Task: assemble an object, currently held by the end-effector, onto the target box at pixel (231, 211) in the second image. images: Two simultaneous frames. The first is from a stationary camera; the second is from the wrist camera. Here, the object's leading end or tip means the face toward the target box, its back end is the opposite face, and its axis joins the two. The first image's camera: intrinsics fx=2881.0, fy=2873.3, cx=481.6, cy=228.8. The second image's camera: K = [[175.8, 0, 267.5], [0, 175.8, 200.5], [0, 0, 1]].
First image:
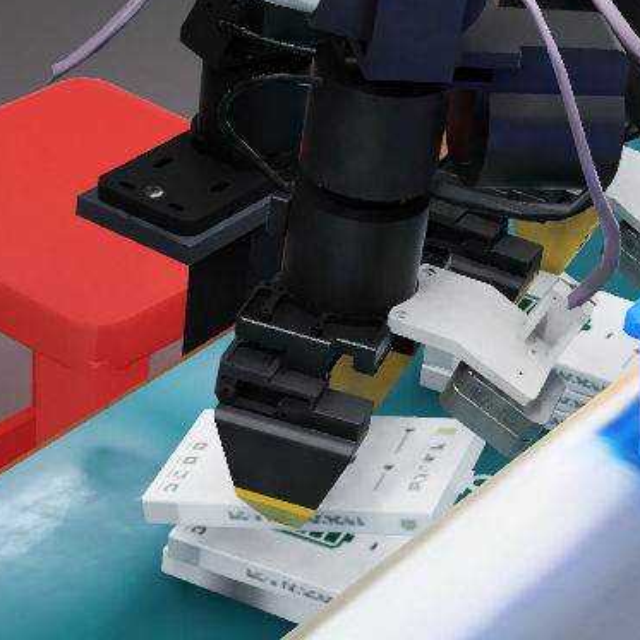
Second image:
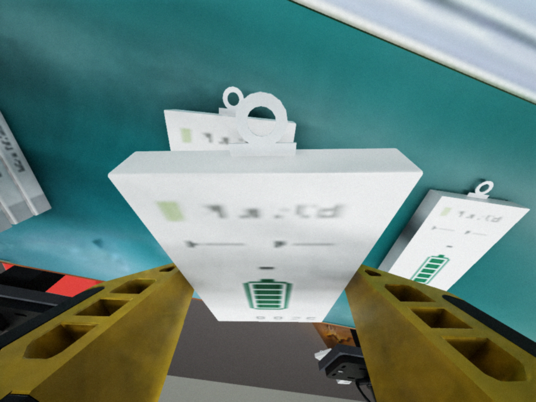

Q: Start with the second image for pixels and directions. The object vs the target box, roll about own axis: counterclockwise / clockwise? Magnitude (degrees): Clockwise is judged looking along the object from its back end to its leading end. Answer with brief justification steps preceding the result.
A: Across its leading end, its midline runs from (197, 260) to (339, 261)
Matched to the target box, that would run from (196, 256) to (337, 265)
So it's rolled about 6° counterclockwise
Answer: Counterclockwise, 6 degrees

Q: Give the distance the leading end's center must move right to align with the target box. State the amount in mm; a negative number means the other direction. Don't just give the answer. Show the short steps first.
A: Leading end at (268, 261), target box at (231, 211)
Gap along the axis ≈ 44.7 mm
Pushed straight on, it lands at (269, 215)
Its miss has a component of 37.7 px right
Scale that way ≈ 1.3 px/mm
Offset = 37.7 / 1.3 = 29.0 mm
Answer: -29.0

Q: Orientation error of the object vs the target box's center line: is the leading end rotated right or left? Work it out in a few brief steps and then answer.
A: Leading end at (268, 261)
10 mm back along its center line: (267, 279)
If it were straight, that would be at (267, 276)
The difference has a component of 1.0 px right
At about 1.96 px/mm, that's 1.0 / 1.96 = 0.5 mm
Its back end leans asin(0.5 / 10) = 3° that way, so its leading end points left
Answer: Left

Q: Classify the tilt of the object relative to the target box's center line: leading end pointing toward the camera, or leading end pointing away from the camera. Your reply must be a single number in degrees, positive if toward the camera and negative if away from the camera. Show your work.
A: If it were straight, the object would be seen about 48° from end-on
It's seen about 61° from end-on
Its back end leans 61 - 48 = 13° away from the camera, so its leading end points toward the camera
Answer: +13

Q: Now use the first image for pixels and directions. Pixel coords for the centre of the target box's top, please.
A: (337, 534)

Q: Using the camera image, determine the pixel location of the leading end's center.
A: (317, 483)

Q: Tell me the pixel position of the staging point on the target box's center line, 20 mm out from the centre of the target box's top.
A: (341, 498)

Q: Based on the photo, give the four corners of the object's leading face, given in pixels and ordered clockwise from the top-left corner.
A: (208, 433), (485, 444), (436, 538), (145, 523)

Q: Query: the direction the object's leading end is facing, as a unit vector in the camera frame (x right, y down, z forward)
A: [0.11, 0.90, 0.43]

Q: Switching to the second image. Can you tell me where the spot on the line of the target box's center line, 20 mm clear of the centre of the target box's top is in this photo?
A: (225, 227)

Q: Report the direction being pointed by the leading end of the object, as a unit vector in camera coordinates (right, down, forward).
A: [0.02, -0.68, 0.74]

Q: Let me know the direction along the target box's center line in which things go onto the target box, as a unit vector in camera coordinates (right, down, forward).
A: [0.02, -0.48, 0.88]

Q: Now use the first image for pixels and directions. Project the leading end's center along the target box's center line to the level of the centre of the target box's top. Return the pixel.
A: (308, 566)
